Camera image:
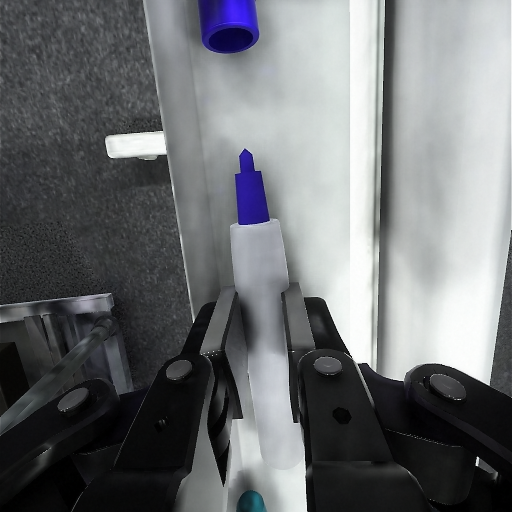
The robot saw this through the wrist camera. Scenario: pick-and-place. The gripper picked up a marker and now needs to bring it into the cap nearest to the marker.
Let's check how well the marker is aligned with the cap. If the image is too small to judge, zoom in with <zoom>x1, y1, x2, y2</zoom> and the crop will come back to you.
<zoom>40, 0, 350, 310</zoom>
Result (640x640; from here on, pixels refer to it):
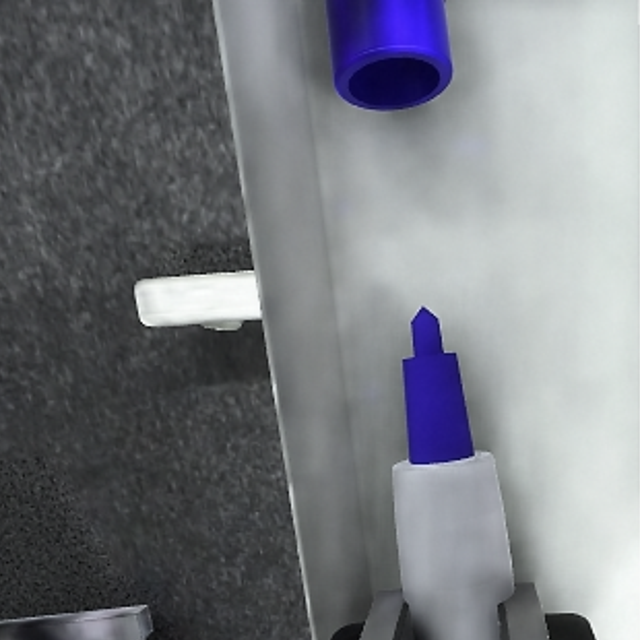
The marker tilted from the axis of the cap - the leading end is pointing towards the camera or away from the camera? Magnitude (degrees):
0 degrees
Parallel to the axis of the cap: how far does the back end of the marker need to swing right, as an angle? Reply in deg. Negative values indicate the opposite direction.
-1
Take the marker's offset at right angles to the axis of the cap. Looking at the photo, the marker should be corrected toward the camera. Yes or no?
Yes
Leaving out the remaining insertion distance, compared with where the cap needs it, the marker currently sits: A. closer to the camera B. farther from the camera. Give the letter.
B
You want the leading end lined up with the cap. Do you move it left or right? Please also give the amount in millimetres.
left, 0.3 mm
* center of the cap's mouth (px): (394, 83)
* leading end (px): (422, 305)
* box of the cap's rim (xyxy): [348, 57, 440, 106]
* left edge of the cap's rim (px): (348, 89)
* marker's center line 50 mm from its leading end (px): (463, 627)
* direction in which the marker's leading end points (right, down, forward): [-0.12, -0.96, -0.24]
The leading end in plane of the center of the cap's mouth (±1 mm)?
no
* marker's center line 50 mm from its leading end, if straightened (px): (460, 628)
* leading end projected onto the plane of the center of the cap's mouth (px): (397, 90)
